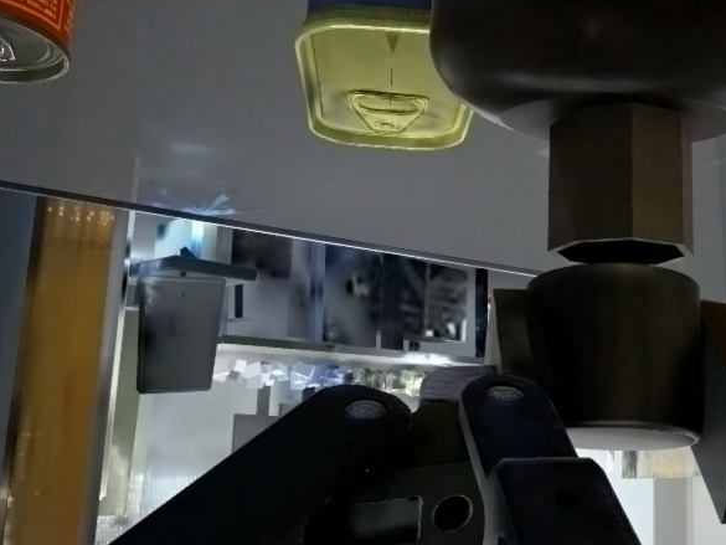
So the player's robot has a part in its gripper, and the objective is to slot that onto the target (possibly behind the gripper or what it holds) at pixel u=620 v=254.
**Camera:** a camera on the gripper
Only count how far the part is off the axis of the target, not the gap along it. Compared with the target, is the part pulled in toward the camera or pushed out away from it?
Pushed out

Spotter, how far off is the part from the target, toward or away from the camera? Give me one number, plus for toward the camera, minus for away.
-2.7 mm

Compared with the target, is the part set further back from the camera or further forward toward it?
Further back

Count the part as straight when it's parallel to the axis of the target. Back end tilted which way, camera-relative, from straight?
Toward the camera.

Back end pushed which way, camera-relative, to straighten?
Away from the camera.

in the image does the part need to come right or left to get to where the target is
right

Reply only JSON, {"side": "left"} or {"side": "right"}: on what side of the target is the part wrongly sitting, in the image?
{"side": "left"}
